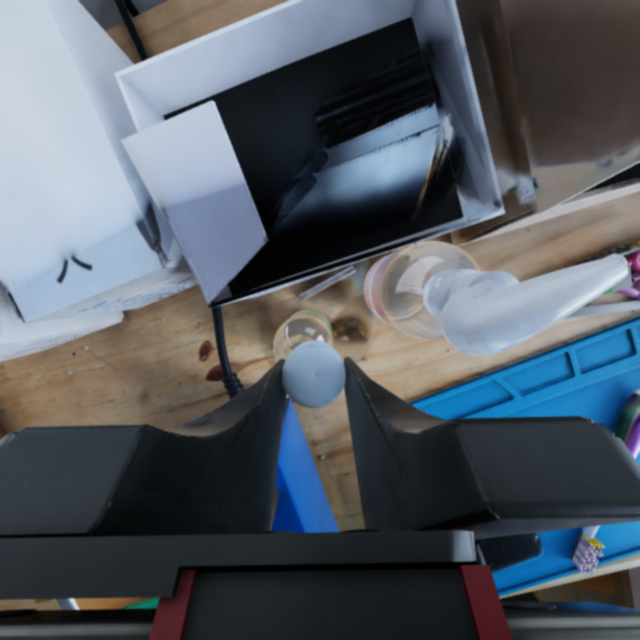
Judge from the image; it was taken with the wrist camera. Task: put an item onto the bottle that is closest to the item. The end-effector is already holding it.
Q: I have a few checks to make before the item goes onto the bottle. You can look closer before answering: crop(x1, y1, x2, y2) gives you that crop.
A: crop(250, 320, 410, 480)
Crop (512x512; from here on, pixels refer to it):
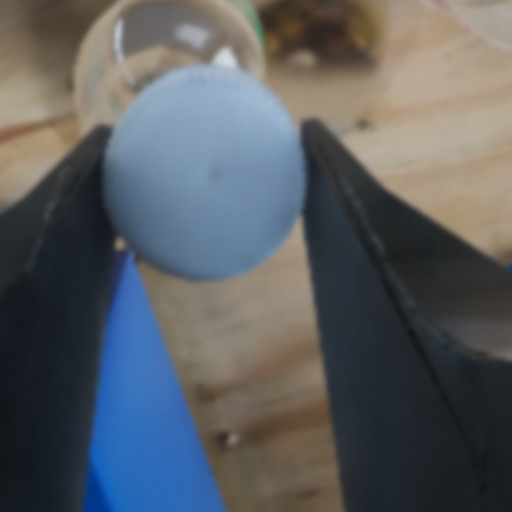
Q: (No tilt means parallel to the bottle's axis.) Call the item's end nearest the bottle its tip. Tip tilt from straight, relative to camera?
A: 7° away from the camera.
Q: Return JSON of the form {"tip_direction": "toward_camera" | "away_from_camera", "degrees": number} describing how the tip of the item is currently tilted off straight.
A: {"tip_direction": "away_from_camera", "degrees": 7}
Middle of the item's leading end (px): (206, 153)
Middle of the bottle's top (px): (149, 136)
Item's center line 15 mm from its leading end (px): (204, 171)
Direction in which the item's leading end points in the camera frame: [0.00, -0.02, 1.00]
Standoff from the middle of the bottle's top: 6 mm
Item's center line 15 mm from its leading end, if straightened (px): (202, 182)
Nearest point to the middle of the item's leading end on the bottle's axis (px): (145, 147)
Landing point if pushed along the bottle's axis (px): (208, 142)
